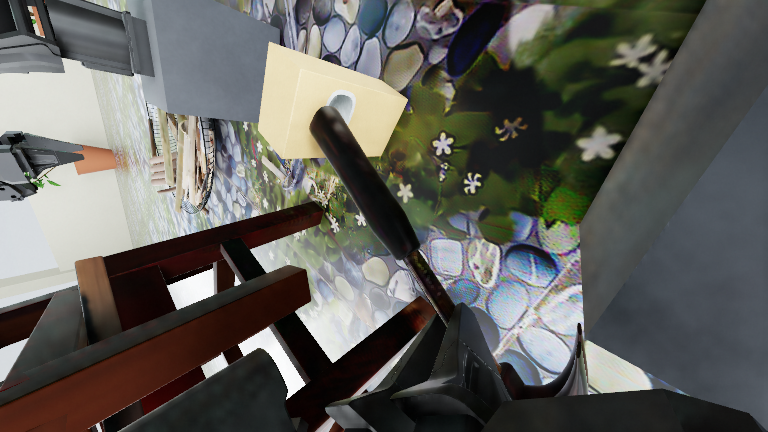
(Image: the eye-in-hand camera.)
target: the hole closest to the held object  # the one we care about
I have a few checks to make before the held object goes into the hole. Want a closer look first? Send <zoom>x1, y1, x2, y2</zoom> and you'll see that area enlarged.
<zoom>250, 30, 460, 240</zoom>
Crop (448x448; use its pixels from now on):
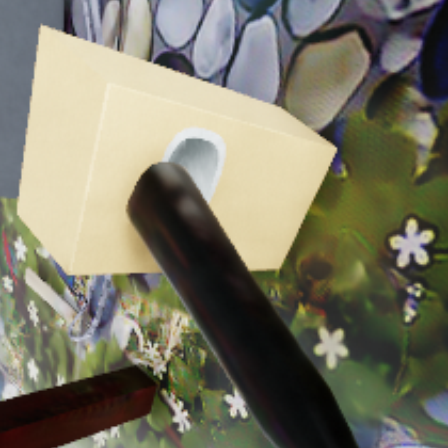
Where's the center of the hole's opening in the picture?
(189, 178)
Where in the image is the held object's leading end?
(155, 191)
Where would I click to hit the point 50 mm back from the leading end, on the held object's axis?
(218, 291)
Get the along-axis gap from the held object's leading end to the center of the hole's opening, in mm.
3.3 mm
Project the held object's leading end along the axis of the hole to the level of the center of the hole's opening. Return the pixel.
(150, 187)
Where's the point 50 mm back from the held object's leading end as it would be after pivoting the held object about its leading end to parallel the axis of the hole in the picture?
(235, 267)
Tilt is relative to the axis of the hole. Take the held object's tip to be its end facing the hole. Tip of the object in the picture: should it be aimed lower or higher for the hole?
lower
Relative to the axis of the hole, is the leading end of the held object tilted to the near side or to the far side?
near side
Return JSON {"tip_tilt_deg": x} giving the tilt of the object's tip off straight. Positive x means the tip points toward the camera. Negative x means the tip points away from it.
{"tip_tilt_deg": 4}
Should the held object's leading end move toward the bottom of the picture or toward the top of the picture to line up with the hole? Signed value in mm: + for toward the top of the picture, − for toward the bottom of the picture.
12.5
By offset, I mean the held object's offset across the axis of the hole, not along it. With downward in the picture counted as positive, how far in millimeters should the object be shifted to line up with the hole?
-12.5 mm
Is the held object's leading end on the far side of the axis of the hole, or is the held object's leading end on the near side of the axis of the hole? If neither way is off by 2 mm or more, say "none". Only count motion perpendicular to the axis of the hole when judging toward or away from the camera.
near side
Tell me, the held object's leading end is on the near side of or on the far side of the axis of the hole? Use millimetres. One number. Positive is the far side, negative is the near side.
-12.3
